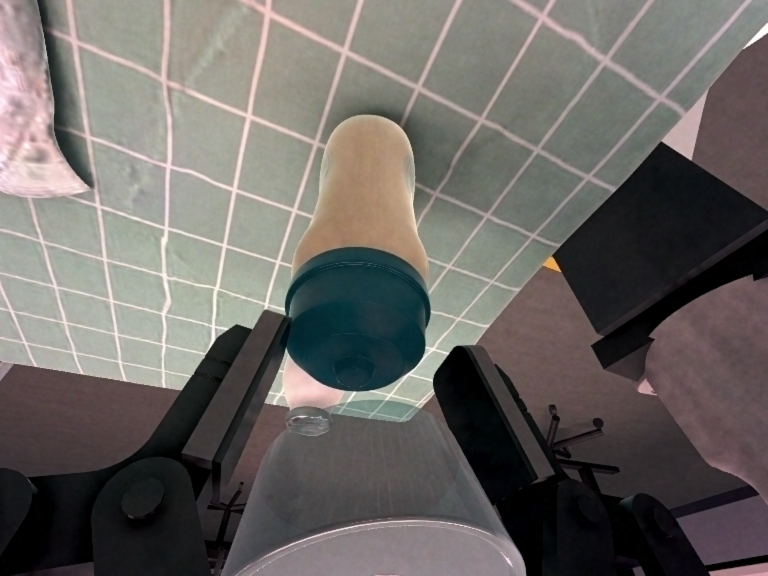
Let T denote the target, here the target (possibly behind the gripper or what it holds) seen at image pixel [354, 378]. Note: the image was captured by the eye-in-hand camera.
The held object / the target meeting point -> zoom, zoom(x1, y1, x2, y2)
zoom(210, 246, 540, 576)
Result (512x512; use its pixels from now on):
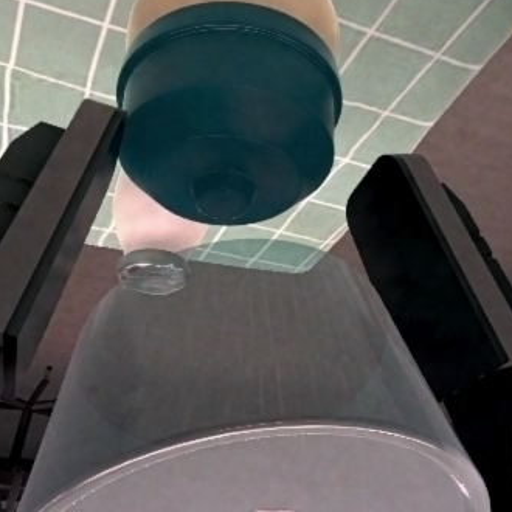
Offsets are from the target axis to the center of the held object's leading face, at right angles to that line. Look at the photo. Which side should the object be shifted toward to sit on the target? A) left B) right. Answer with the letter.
A
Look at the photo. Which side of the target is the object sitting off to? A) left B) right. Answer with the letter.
B
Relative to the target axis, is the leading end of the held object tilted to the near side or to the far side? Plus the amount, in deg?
Far side, 18.7°
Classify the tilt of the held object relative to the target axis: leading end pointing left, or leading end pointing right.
Left
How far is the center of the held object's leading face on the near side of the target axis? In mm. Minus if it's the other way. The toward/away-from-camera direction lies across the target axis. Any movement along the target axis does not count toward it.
-2.3
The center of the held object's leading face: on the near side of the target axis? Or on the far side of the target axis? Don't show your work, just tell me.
Far side
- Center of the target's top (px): (223, 206)
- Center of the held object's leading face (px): (237, 357)
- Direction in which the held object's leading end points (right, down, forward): [-0.13, -0.43, 0.89]
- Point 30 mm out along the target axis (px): (212, 391)
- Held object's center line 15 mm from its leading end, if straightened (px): (233, 479)
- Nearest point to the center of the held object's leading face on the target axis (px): (214, 351)
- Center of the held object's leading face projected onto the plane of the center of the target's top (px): (242, 213)
